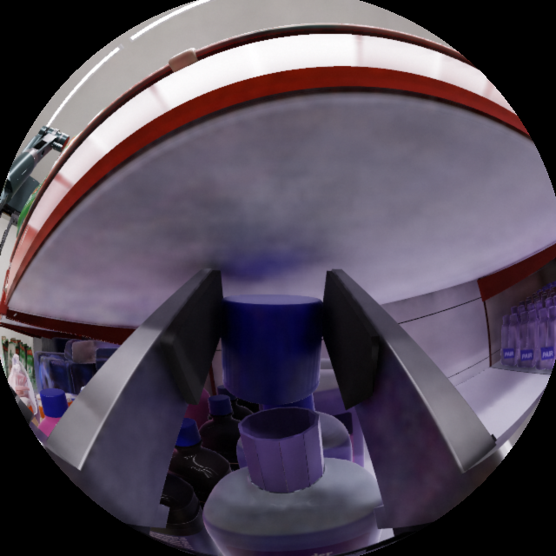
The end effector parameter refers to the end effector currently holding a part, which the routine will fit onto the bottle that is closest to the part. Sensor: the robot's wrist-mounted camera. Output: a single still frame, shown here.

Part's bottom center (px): (271, 377)
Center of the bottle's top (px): (278, 421)
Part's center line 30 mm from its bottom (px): (271, 306)
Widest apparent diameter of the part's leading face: 97 px
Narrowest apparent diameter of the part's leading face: 46 px
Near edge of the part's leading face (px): (272, 405)
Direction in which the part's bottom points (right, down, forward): [-0.02, 1.00, 0.00]
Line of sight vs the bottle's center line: 65°
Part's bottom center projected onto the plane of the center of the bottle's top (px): (277, 418)
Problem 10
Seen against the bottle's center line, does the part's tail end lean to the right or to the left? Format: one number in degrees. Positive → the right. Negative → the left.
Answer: 7
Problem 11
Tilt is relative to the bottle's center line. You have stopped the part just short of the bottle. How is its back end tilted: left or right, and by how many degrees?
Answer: Right, 7°
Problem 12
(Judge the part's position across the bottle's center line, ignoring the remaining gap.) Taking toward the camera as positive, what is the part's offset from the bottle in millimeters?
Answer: -3.2 mm
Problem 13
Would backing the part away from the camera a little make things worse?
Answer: Yes
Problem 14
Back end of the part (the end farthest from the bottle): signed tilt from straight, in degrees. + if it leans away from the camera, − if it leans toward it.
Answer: -16°
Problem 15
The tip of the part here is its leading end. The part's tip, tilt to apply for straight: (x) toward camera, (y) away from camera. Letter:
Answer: x
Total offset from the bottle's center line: 3.3 mm
